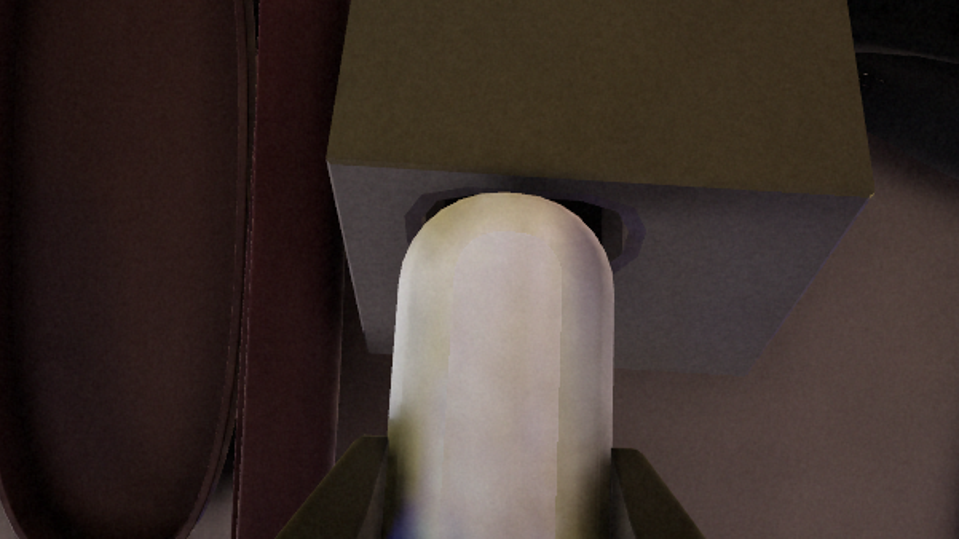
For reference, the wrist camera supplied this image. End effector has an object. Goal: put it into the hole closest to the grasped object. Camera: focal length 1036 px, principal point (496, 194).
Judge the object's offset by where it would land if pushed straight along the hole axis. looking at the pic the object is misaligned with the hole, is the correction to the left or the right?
to the right

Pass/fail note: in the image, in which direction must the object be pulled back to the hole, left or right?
Right

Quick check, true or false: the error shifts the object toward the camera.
True

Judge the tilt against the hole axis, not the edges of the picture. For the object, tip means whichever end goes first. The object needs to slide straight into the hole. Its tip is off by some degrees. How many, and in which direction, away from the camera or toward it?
13 degrees, toward the camera.

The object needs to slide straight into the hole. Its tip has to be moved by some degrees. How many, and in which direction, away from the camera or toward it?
13 degrees, away from the camera.

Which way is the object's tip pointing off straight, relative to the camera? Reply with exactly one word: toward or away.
toward
